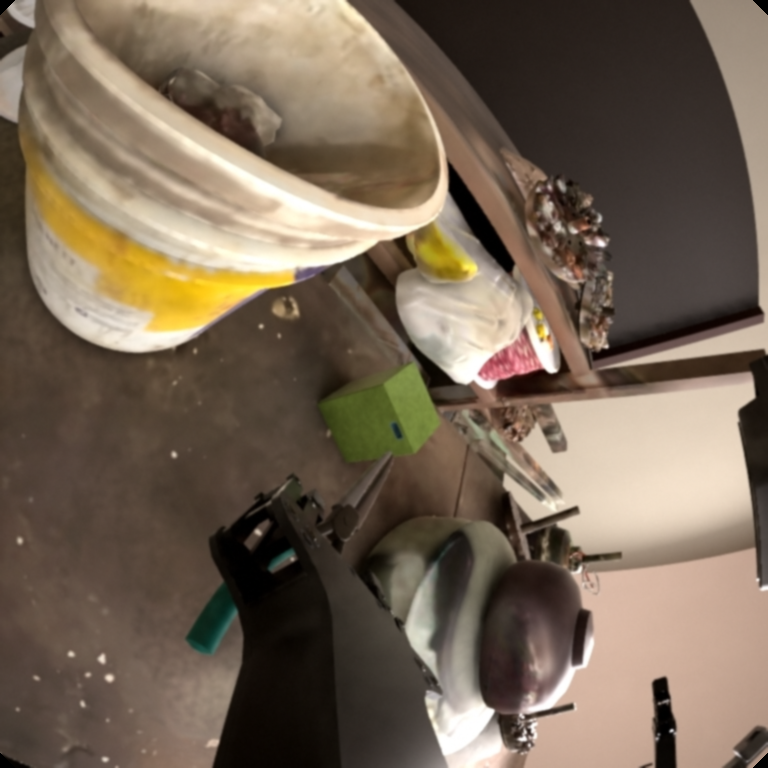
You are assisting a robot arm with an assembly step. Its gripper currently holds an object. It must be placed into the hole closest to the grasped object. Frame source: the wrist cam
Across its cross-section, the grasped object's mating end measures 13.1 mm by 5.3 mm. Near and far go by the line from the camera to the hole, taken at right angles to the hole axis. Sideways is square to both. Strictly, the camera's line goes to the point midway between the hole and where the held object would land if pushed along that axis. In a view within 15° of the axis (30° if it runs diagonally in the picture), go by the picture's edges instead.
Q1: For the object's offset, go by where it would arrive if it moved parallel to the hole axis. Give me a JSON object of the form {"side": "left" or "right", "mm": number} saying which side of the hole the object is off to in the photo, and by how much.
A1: {"side": "right", "mm": 9.4}

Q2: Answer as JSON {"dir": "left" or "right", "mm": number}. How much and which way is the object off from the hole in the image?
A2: {"dir": "right", "mm": 9.4}

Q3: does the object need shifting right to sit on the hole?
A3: no

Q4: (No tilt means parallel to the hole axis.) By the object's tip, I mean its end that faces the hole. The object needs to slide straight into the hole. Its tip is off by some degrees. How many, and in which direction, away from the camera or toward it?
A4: 14 degrees, away from the camera.

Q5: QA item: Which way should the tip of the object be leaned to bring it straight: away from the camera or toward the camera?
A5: The tip should be leaned 14° toward the camera.

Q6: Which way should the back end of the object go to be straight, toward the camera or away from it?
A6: Away from the camera, by 14°.

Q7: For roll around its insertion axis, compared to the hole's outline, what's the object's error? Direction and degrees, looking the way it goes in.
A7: Counterclockwise 9°

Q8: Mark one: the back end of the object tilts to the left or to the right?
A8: right

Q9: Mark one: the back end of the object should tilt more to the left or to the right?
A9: left
